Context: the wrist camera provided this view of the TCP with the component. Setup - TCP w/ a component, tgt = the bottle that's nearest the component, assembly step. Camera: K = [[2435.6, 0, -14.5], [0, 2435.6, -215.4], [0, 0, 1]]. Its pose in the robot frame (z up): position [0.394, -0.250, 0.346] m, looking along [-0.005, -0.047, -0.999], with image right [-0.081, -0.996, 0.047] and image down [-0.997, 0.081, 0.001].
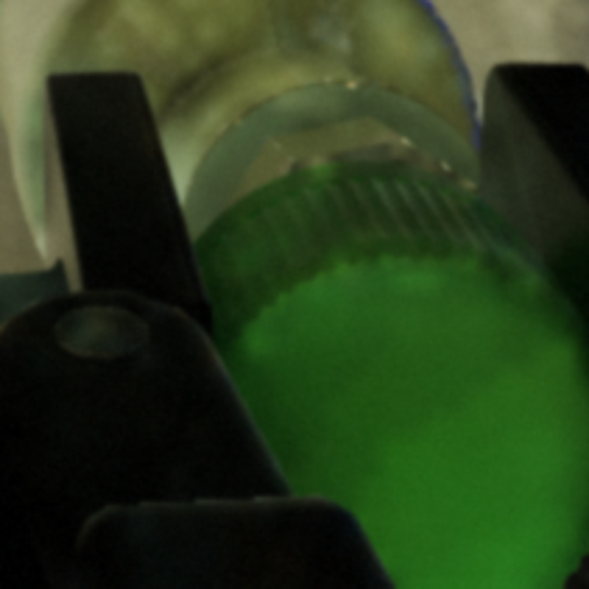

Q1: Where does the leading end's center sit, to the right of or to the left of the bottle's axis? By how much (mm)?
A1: left, 6.2 mm
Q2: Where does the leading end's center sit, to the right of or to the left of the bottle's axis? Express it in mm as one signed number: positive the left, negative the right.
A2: 6.2
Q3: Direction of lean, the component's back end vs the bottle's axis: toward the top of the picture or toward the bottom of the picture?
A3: down
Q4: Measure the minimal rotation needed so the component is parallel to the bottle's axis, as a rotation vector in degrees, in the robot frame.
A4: [1, 9, 0]
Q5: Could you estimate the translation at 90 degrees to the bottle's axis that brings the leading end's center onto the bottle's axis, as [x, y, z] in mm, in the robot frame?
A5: [-0.8, -6.2, 0.0]
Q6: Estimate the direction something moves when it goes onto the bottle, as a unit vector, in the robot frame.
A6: [0.00, 0.00, -1.00]
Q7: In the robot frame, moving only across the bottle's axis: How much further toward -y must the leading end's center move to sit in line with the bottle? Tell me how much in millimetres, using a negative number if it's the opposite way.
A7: 6.2
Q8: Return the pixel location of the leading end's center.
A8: (354, 355)
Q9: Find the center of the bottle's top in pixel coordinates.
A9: (374, 282)
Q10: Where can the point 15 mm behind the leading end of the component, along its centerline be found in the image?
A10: (404, 455)
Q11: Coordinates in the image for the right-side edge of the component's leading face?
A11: (556, 354)
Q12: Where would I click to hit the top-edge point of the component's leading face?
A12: (360, 159)
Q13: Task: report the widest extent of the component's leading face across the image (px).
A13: 408 px
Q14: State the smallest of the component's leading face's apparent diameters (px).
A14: 382 px
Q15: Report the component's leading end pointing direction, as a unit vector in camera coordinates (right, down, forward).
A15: [-0.04, -0.15, 0.99]
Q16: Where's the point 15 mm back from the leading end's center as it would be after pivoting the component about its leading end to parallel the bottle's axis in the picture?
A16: (406, 416)
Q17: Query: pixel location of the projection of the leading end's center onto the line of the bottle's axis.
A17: (450, 358)
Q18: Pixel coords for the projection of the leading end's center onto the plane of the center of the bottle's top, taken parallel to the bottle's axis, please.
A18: (290, 280)
